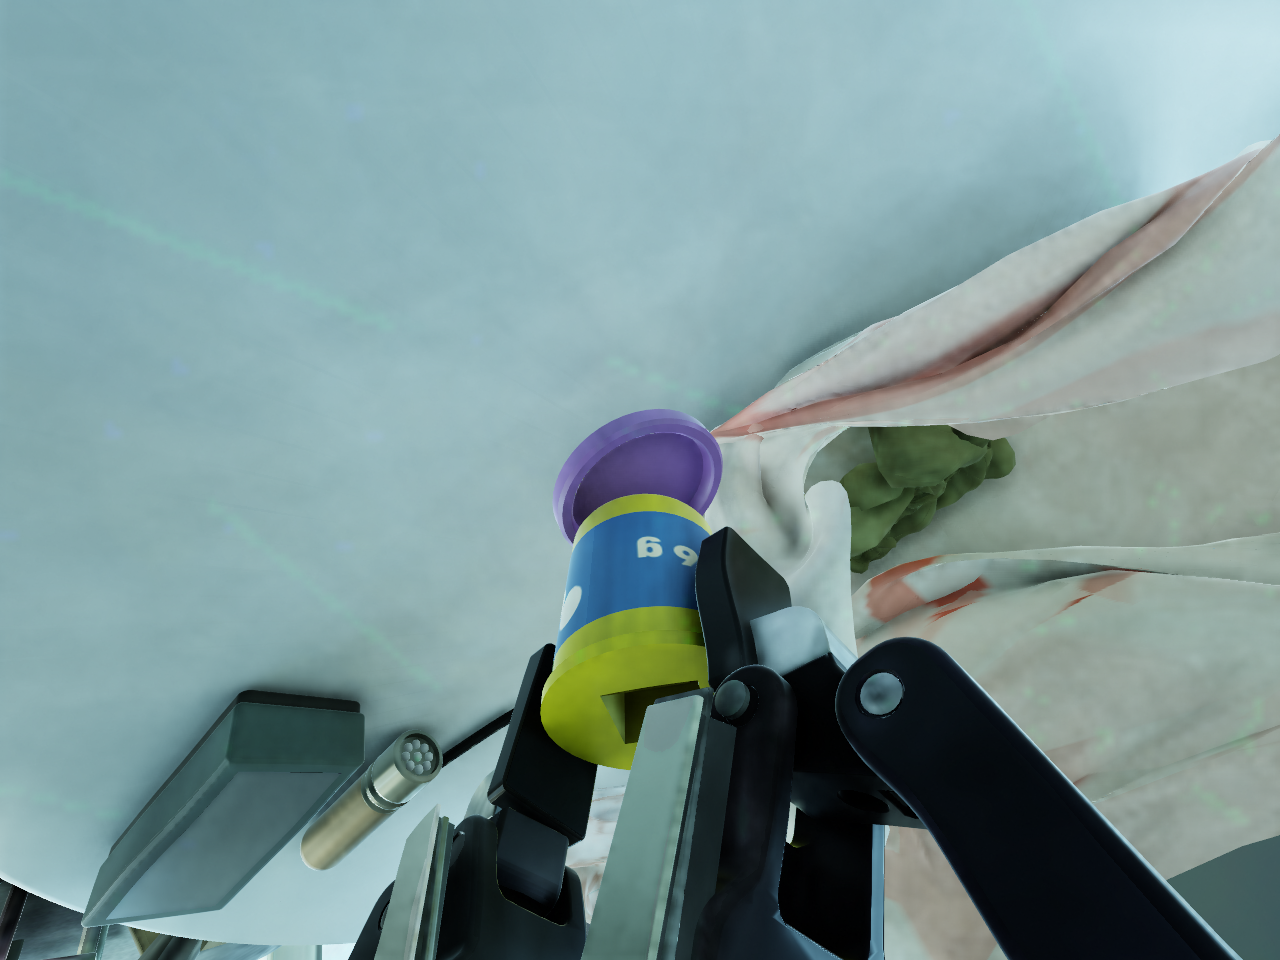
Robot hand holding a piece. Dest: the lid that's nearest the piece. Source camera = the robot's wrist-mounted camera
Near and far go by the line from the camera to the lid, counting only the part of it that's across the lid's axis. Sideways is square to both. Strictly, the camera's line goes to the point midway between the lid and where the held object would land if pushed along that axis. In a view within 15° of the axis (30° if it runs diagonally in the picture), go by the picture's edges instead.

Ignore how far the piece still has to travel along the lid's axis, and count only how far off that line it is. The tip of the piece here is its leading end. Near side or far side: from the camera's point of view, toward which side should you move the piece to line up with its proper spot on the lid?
Near side

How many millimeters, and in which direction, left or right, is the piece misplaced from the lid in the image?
7.2 mm, left

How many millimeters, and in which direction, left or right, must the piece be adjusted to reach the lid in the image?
7.2 mm, right

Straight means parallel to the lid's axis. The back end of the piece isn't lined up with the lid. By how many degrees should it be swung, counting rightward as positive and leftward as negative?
+18°

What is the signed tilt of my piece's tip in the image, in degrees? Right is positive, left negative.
18°

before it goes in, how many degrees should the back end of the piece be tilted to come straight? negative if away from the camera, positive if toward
-12°

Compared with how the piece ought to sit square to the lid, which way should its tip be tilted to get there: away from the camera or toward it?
Toward it

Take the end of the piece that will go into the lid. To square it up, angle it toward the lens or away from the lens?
Toward the lens
